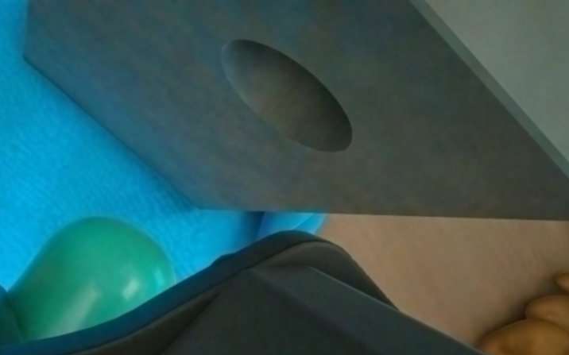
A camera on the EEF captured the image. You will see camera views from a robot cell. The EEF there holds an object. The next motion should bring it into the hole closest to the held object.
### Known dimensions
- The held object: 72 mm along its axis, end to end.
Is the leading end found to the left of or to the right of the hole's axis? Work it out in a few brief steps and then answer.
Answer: Leading end at [155, 241], hole at [284, 99]
Gap along the axis ≈ 28.3 mm
Pushed straight in, it lands at [271, 89]
Its miss has a component of 15.8 px left
Scale that way ≈ 6.73 px/mm
Offset = 15.8 / 6.73 = 2.3 mm
Answer: Left
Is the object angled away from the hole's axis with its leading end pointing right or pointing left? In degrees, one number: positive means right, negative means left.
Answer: 8
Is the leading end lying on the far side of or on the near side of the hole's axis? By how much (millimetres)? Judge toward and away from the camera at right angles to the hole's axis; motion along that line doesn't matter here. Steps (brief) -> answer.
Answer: Leading end at [155, 241], hole at [284, 99]
Gap along the axis ≈ 28.3 mm
Pushed straight in, it lands at [271, 89]
Its miss has a component of 0.3 px to the near side
Scale that way ≈ 2.8 px/mm
Offset = 0.3 / 2.8 = 0.1 mm
Answer: Near side, 0.1 mm
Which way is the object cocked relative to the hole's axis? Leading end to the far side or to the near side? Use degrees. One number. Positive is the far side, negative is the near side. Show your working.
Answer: If it were straight, the object would be seen about 84° from end-on
It's seen about 89° from end-on
Its back end leans 89 - 84 = 5° to the far side, so its leading end points to the near side
Answer: -5
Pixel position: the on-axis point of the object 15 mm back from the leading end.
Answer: [84, 310]
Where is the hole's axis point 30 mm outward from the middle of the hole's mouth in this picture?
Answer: [160, 259]
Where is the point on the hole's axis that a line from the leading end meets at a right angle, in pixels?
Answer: [167, 250]
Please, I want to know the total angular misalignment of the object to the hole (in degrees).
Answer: 9°
